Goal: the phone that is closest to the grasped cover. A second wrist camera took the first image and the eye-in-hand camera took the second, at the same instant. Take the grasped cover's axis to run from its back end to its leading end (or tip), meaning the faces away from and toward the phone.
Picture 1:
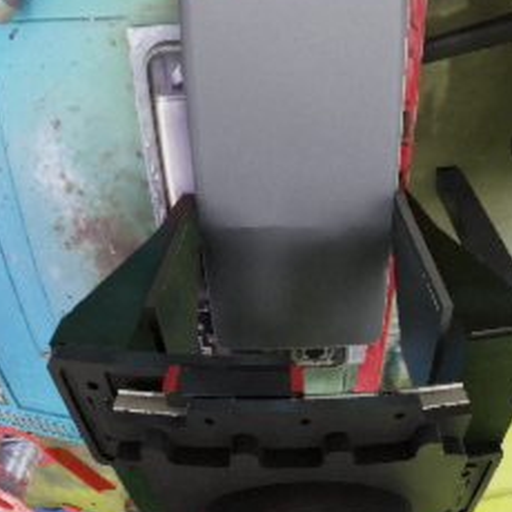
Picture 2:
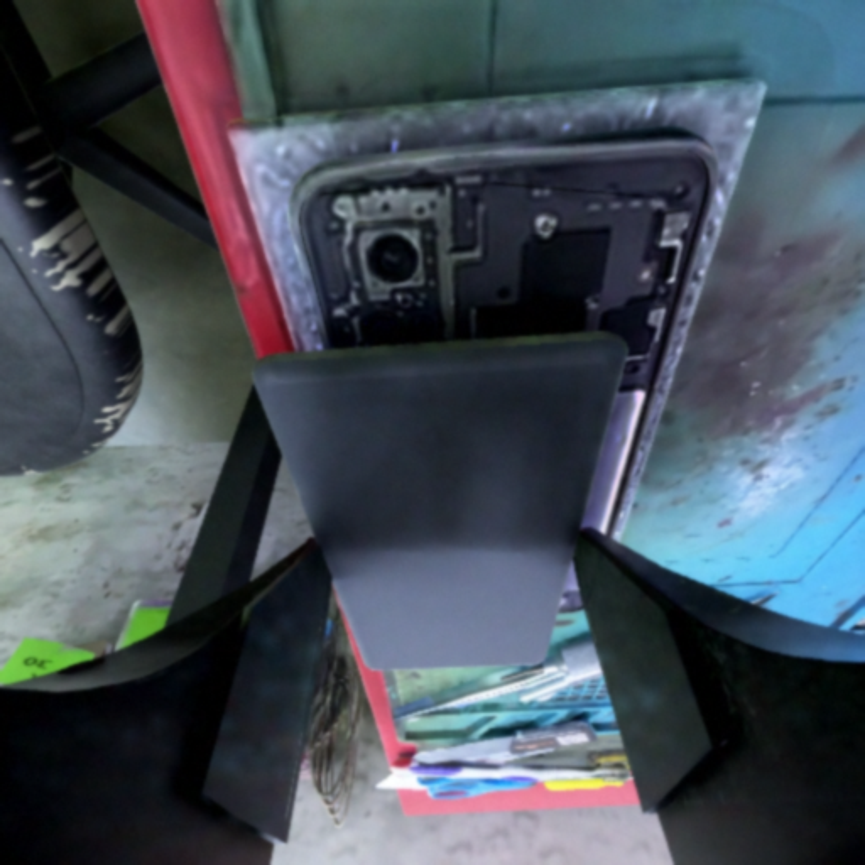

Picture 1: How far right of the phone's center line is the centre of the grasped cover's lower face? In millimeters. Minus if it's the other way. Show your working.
Leading end at (296, 195), phone at (256, 210)
Gap along the axis ≈ 5.8 mm
Pushed straight on, it lands at (296, 186)
Its miss has a component of 38.9 px right
Scale that way ≈ 2.71 px/mm
Offset = 38.9 / 2.71 = 14.4 mm
Answer: 14.4

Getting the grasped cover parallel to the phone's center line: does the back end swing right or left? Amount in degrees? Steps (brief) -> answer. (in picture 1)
Leading end at (296, 195)
10 mm back along its center line: (297, 209)
If it were straight, that would be at (296, 210)
The difference has a component of 0.5 px right
At about 2.96 px/mm, that's 0.5 / 2.96 = 0.2 mm
Its back end leans asin(0.2 / 10) = 1° that way, so its leading end points left
Answer: 1° left

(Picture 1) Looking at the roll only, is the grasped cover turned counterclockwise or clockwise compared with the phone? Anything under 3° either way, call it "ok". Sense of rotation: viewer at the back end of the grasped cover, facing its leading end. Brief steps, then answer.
Across its leading end, its midline runs from (195, 196) to (397, 191)
Matched to the phone, that would run from (195, 197) to (397, 190)
So it's rolled about 1° clockwise
Answer: ok

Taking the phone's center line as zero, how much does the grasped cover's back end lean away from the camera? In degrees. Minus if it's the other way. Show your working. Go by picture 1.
If it were straight, the grasped cover would be seen about 31° from end-on
It's seen about 30° from end-on
Its back end leans 31 - 30 = 1° closer to the camera, so its leading end points farther from the camera
Answer: -1

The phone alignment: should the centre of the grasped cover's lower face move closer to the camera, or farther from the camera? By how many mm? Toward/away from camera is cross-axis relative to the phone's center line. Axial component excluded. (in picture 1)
11.2 mm farther

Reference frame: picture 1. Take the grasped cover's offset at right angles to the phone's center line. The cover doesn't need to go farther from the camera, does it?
Yes, it does.

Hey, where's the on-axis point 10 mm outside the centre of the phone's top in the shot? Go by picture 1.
(254, 225)

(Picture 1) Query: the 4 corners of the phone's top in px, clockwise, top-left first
(153, 99), (345, 93), (342, 297), (187, 298)

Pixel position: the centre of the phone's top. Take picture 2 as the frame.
(499, 521)

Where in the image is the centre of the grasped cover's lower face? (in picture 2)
(448, 560)

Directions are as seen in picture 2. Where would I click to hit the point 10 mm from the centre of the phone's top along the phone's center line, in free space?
(504, 551)

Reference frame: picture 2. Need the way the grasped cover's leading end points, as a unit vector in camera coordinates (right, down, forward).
[-0.02, -0.71, 0.71]

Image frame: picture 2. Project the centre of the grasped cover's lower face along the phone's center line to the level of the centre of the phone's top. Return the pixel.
(447, 544)

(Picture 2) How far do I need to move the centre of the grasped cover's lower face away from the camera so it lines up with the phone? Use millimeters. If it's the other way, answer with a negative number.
-8.9
